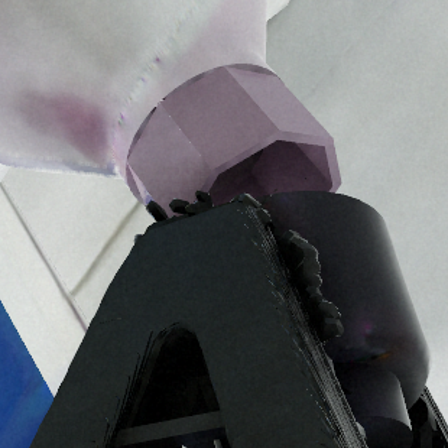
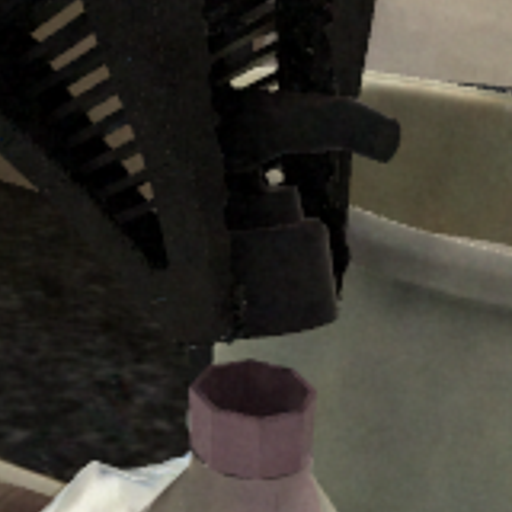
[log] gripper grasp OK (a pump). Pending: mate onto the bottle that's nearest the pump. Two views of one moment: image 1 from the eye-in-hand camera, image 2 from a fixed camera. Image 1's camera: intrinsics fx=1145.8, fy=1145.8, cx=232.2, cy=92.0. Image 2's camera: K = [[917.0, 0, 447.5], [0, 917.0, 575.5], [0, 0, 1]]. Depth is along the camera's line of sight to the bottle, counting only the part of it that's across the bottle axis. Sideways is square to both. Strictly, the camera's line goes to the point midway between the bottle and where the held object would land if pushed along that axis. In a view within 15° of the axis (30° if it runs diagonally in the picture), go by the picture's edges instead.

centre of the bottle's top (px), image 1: (262,206)
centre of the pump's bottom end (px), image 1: (265,268)
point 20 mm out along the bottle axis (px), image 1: (348,314)
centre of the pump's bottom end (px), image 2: (263,323)
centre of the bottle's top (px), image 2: (254,388)
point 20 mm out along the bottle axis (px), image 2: (258,296)
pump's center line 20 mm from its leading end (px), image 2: (246,218)
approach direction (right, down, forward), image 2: [-0.17, 0.76, 0.63]
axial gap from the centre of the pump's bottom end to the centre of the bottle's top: 0.0112 m
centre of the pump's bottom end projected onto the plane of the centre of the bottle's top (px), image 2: (261,372)
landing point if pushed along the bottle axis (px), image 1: (219,207)

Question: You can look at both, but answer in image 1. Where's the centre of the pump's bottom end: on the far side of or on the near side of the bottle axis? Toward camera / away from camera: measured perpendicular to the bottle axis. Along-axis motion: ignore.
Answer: near side

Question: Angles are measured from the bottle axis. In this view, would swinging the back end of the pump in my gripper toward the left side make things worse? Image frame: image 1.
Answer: Yes

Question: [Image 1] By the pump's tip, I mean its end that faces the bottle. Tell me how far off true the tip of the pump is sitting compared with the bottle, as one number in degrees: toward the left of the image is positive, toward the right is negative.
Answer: -18°

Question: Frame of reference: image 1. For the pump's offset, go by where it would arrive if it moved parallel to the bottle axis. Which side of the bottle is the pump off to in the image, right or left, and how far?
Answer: Left, 4.5 mm

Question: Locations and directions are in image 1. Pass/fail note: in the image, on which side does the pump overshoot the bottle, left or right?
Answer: Left
